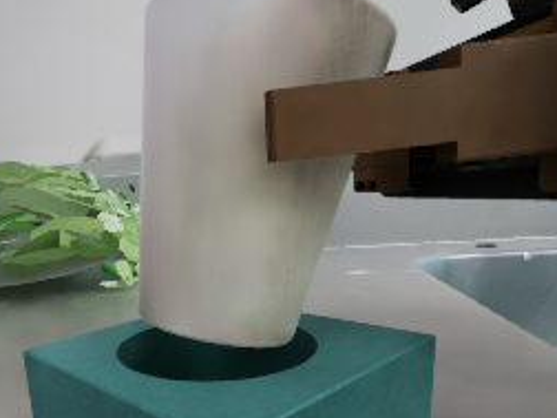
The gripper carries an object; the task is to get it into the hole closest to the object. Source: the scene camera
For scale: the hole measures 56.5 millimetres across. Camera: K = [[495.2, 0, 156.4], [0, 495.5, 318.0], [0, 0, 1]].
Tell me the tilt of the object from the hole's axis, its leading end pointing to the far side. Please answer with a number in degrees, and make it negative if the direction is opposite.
-3
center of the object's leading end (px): [213, 324]
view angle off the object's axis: 77°
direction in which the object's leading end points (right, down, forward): [-0.14, 0.96, 0.23]
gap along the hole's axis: 5.9 mm
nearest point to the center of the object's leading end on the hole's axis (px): [213, 324]
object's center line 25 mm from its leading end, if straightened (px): [209, 235]
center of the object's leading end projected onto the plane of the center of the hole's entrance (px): [214, 343]
